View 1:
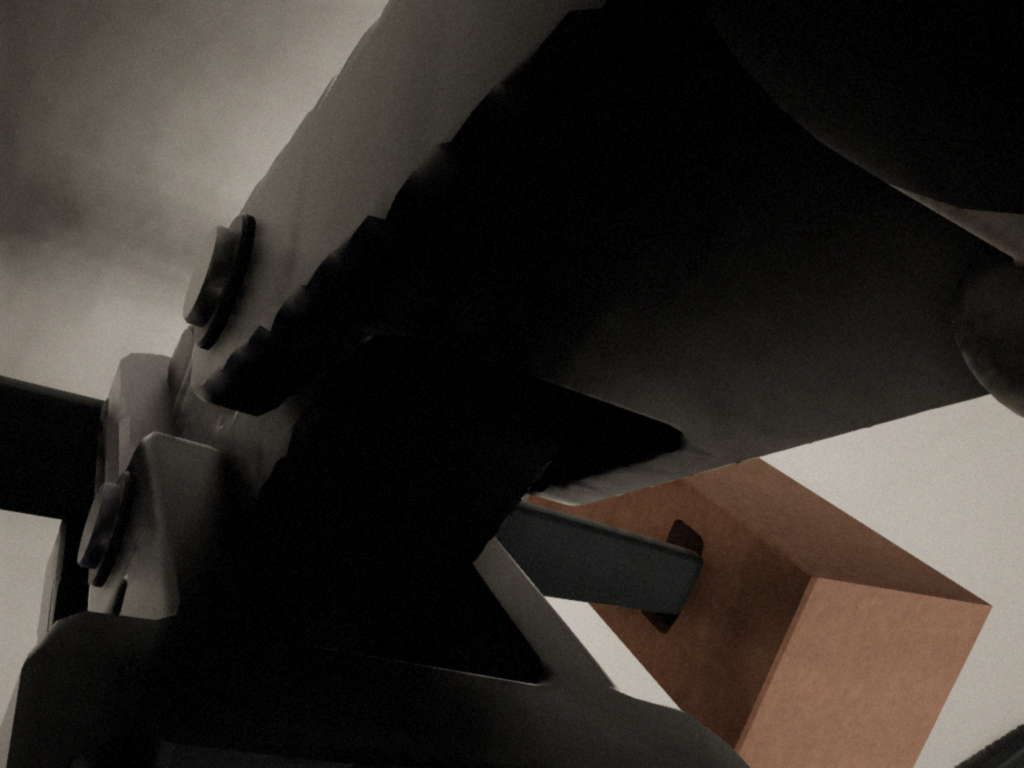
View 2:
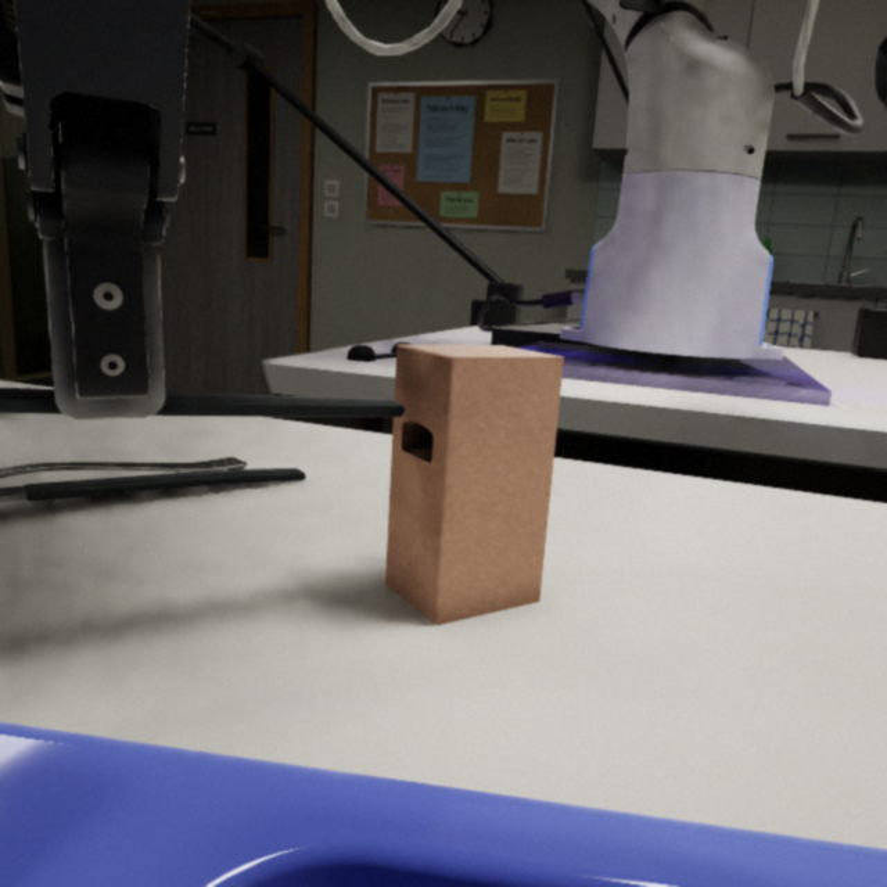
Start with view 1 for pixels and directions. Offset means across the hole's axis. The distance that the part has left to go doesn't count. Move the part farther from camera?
Yes

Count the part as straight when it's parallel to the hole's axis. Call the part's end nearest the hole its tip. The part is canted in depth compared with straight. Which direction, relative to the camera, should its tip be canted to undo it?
Toward the camera

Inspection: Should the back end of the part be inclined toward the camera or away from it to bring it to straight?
The back end should be inclined 4° away from the camera.

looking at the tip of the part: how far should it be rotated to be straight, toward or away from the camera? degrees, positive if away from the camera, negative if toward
-4°

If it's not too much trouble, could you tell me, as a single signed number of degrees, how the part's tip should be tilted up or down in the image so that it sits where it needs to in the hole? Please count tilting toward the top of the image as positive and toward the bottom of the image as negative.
+3°

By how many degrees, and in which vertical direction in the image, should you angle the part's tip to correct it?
3° up
